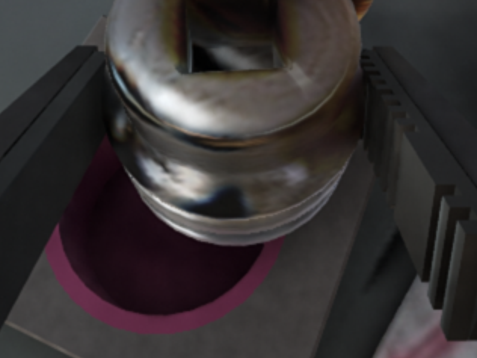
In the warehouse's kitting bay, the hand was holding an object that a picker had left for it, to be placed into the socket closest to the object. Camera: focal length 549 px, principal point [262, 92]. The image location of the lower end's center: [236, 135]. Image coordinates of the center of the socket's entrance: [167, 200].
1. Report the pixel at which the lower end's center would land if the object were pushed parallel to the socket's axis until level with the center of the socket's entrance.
[238, 158]
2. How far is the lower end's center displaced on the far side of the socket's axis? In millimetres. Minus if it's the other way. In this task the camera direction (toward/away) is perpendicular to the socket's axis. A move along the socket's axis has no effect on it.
+5
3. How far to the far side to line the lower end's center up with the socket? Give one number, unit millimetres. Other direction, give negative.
-5
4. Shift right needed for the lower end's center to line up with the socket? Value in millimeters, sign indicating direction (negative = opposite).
-17
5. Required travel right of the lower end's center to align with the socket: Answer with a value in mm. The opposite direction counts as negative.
-17
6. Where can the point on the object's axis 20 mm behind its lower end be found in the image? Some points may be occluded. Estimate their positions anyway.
[235, 87]
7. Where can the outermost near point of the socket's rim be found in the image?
[190, 310]
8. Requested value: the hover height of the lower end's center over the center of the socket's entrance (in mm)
13
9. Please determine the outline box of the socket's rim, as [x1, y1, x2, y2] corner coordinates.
[58, 104, 273, 315]
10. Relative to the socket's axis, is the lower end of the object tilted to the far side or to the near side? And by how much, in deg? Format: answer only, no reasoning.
0.3° to the near side
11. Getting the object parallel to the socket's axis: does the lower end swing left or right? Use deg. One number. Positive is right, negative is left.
+0.8
